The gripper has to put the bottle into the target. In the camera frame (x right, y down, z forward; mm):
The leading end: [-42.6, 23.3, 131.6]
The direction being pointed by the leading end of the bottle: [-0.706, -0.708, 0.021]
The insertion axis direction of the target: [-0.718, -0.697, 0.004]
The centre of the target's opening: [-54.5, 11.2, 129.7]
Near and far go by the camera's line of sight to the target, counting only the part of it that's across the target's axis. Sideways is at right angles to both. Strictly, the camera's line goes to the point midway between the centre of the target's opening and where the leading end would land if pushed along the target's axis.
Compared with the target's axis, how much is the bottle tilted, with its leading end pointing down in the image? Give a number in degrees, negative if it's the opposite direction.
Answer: -1
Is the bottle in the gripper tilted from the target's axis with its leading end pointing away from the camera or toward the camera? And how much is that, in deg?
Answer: Away, 1 degree
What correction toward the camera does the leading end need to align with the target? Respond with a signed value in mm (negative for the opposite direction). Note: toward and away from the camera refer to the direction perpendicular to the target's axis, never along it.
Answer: 2
